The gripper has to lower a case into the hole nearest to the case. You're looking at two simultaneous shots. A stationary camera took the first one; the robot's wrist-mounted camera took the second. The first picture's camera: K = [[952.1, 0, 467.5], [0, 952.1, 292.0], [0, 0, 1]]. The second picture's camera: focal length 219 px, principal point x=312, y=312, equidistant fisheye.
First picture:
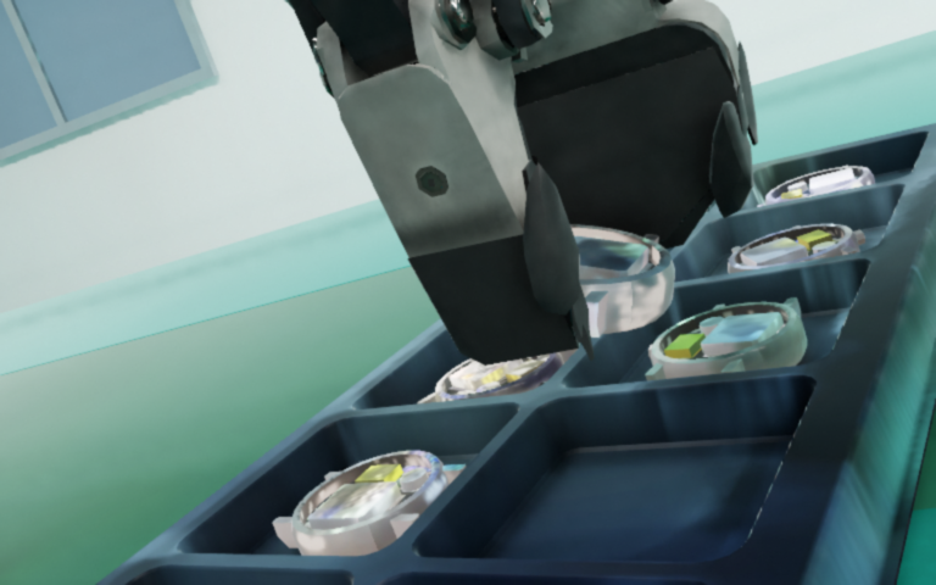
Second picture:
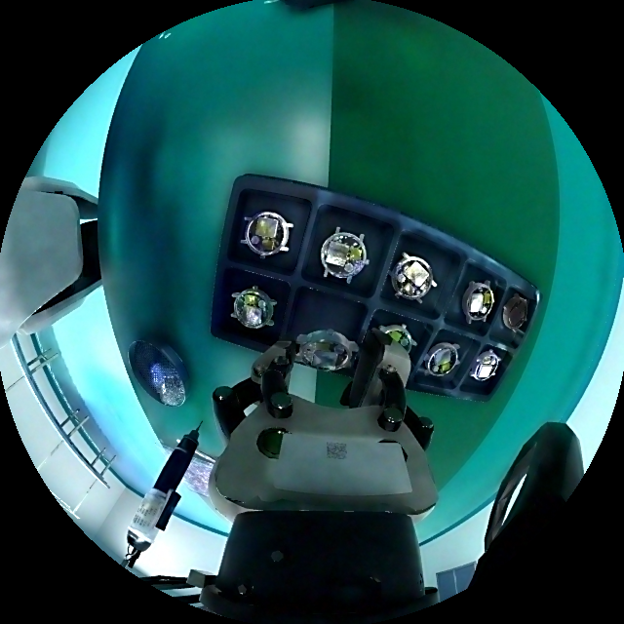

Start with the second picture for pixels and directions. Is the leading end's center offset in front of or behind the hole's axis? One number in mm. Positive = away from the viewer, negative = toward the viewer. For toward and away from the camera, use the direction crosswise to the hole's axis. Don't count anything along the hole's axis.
-0.4
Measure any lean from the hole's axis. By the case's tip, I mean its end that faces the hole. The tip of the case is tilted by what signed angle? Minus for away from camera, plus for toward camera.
+21°
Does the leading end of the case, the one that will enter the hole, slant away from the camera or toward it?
toward
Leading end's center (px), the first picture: x=568, y=301
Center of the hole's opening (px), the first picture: x=618, y=461
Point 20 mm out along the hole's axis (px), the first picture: x=586, y=366
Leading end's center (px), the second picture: x=325, y=346
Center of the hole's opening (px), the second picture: x=324, y=328
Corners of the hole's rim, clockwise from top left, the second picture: x=298, y=284, x=370, y=305, x=346, y=366, x=282, y=349
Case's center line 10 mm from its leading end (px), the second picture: x=325, y=357
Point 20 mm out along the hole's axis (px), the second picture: x=322, y=339
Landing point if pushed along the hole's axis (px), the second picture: x=327, y=328
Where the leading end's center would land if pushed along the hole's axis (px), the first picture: x=619, y=454
